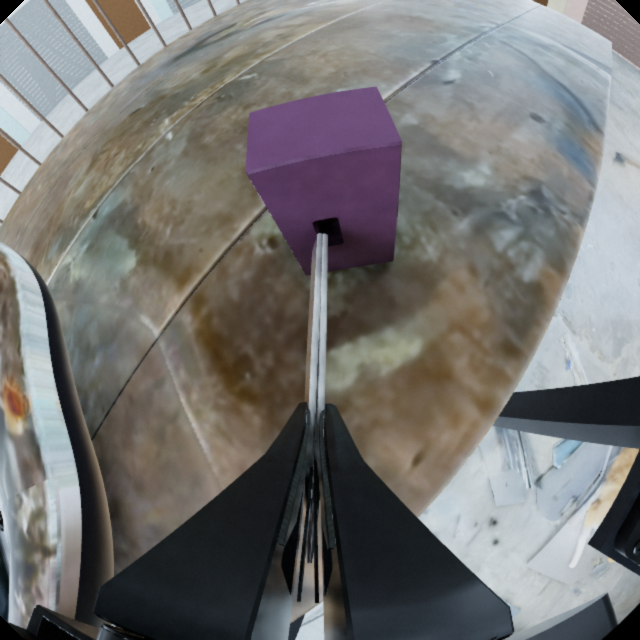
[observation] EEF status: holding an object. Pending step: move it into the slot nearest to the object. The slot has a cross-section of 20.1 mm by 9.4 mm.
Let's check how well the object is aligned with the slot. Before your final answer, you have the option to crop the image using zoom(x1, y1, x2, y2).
zoom(170, 200, 400, 430)
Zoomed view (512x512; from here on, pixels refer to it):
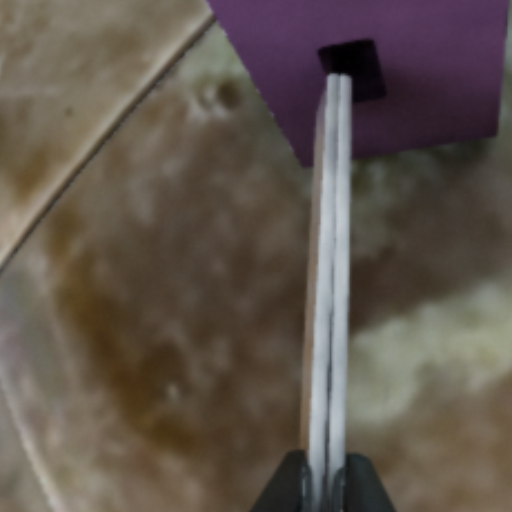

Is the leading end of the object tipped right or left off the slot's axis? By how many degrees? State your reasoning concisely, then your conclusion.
Leading end at (333, 94)
50 mm back along its center line: (322, 395)
If it were straight, that would be at (369, 393)
The difference has a component of 47.1 px left
At about 6.78 px/mm, that's 47.1 / 6.78 = 6.9 mm
Its rear end leans asin(6.9 / 50) = 8° that way, so its leading end points right
Answer: 8° right

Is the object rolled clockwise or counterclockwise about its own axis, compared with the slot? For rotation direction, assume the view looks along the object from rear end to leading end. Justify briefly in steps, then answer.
Across its leading end, its midline runs from (321, 93) to (345, 96)
Matched to the slot, that would run from (321, 95) to (345, 94)
So it's rolled about 19° clockwise
Answer: Clockwise

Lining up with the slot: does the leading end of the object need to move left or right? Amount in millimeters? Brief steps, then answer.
Leading end at (333, 94), slot at (354, 74)
Gap along the axis ≈ 3.7 mm
Pushed straight in, it lands at (331, 76)
Its miss has a component of 23.2 px left
Scale that way ≈ 5.82 px/mm
Offset = 23.2 / 5.82 = 4.0 mm
Answer: 4.0 mm right

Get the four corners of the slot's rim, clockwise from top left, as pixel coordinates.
(315, 48), (373, 37), (387, 97), (337, 106)
